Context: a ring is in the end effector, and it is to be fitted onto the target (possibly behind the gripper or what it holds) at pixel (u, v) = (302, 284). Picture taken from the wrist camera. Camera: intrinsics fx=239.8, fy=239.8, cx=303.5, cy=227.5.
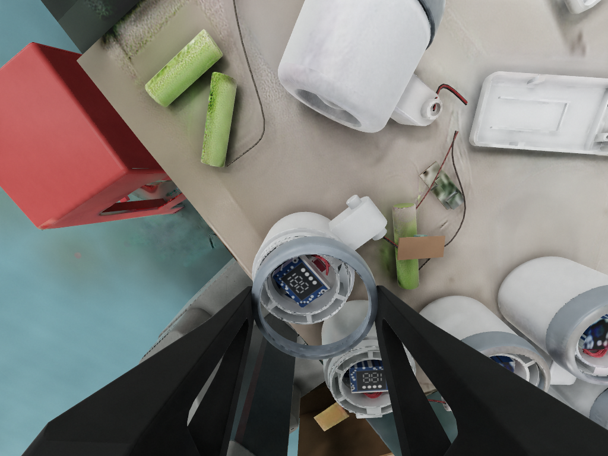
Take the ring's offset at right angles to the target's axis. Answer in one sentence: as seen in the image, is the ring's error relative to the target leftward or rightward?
Its error is rightward.
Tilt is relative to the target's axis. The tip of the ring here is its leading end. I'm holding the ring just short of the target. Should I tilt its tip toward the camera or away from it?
Toward the camera.
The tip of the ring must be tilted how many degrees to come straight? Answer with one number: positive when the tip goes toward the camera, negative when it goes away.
+4°
